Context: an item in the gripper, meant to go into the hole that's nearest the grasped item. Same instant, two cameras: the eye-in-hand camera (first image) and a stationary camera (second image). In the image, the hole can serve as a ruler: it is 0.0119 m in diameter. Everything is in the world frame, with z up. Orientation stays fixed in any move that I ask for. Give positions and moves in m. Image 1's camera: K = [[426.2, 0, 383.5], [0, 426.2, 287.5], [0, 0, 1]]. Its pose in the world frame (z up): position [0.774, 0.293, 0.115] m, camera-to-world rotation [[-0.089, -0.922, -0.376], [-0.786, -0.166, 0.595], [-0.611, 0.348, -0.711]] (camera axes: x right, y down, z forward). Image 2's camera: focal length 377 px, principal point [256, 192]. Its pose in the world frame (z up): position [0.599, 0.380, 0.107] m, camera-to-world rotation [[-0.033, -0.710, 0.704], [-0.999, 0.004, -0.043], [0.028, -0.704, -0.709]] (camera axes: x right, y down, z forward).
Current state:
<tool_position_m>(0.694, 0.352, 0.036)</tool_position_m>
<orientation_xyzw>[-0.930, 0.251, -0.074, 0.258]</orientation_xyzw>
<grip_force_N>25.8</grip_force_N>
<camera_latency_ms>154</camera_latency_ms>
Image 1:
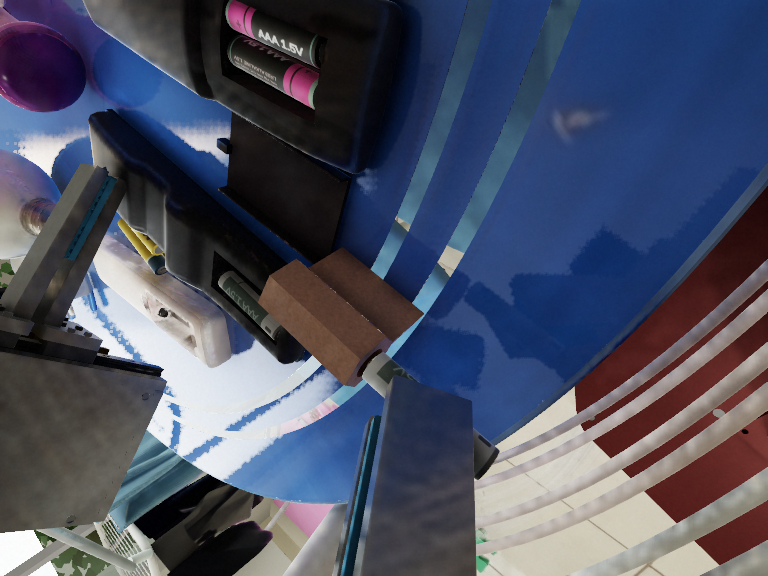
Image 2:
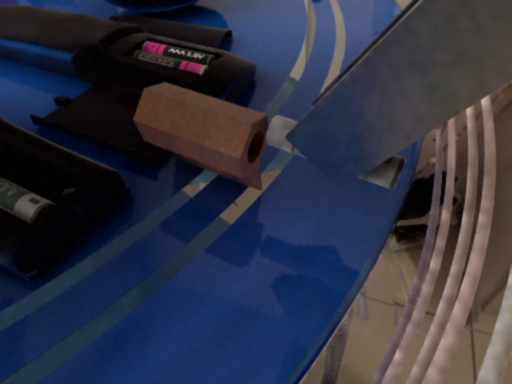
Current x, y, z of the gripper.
(0.694, 0.352, 0.036)
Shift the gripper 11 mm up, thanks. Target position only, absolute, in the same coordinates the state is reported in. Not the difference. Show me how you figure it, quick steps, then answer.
Now at (0.694, 0.352, 0.036)
Move by (0.000, 0.000, 0.011)
x: 0.694 + 0.000 = 0.694
y: 0.352 + 0.000 = 0.352
z: 0.036 + 0.011 = 0.047
=> (0.694, 0.352, 0.047)
